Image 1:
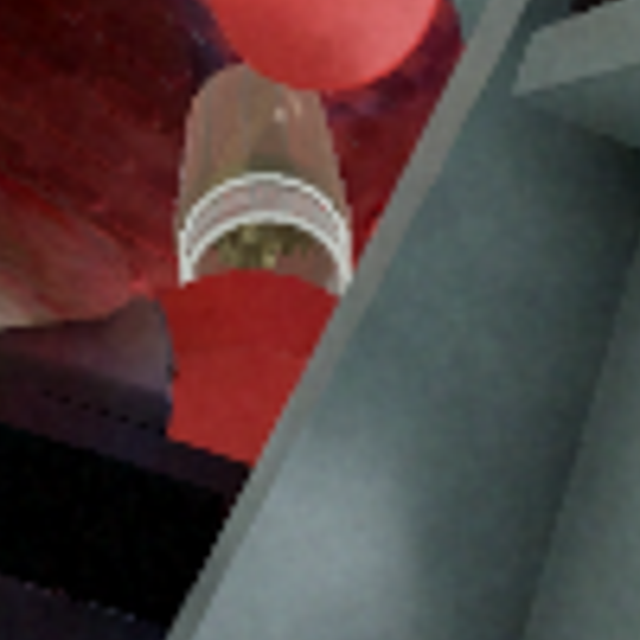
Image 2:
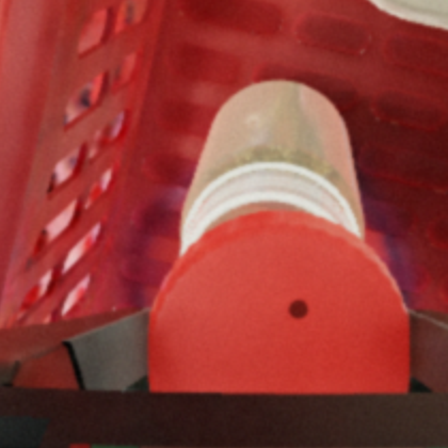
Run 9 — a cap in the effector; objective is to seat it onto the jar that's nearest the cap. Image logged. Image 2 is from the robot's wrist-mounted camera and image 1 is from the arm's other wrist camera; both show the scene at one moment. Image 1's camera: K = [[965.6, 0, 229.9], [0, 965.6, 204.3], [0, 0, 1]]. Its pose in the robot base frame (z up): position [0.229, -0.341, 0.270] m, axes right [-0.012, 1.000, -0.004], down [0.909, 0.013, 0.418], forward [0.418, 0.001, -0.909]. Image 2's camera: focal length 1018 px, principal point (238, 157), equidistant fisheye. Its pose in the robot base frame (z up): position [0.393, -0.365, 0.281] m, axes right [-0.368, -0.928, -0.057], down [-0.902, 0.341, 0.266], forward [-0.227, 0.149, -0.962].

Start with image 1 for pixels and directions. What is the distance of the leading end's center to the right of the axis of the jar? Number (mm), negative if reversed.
-2
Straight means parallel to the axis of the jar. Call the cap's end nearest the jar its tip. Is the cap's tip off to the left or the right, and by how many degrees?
The right, 6°
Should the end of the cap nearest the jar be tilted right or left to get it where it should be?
left
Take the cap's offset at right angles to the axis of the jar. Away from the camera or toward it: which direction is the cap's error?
Toward the camera.
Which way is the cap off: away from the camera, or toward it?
toward
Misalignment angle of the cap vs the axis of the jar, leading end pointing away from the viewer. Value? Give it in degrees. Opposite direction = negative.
-11
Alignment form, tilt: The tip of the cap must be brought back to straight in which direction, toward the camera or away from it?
The tip must be brought back 11° away from the camera.
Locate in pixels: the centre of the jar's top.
(266, 290)
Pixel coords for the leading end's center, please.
(256, 361)
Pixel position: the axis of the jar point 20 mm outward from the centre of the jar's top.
(269, 344)
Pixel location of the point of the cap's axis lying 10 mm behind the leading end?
(251, 404)
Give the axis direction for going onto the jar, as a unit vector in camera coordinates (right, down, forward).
[0.00, -0.42, 0.91]
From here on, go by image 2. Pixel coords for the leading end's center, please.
(279, 335)
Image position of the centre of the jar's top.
(268, 277)
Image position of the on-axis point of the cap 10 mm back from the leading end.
(279, 349)
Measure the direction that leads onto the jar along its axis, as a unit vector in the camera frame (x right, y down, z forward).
[0.06, -0.27, 0.96]
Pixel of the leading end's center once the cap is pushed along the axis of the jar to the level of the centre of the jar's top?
(281, 276)
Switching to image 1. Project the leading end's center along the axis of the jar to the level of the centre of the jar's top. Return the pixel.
(253, 287)
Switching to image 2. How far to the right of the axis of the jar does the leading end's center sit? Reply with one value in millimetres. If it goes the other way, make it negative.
3
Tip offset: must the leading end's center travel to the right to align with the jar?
no
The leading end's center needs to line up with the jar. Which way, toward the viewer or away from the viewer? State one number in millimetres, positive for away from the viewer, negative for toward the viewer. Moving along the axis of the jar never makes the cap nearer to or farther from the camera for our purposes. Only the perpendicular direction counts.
0
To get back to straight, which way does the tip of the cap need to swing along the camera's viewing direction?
Toward the camera
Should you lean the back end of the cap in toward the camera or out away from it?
away
